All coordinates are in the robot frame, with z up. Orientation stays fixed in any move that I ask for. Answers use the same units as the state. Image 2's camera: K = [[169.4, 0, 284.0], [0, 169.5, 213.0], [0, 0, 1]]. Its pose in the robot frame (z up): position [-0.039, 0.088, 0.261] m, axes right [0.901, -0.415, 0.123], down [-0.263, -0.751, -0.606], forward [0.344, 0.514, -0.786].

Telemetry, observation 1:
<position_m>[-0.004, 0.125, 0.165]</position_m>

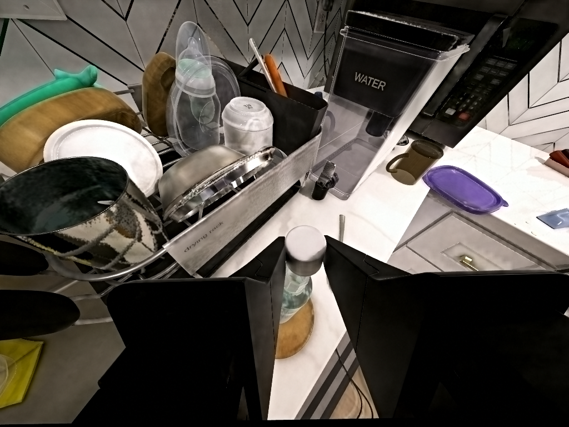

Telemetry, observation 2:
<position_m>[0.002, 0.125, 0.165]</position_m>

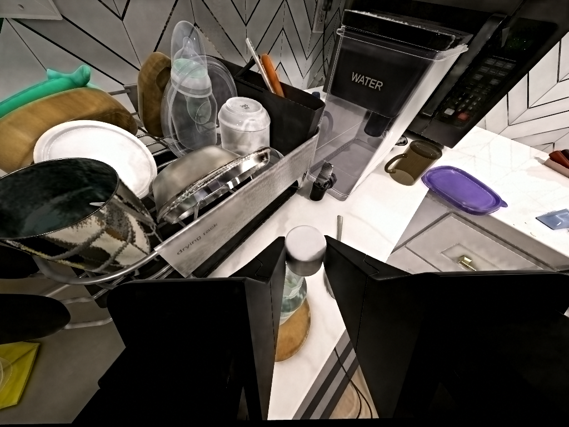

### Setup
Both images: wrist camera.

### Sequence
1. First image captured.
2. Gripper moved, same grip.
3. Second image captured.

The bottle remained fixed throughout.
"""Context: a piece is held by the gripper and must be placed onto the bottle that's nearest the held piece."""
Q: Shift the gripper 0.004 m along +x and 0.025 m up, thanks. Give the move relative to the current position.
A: [0.004, 0.000, 0.025]

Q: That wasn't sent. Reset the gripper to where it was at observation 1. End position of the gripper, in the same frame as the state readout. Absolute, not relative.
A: [-0.004, 0.125, 0.165]
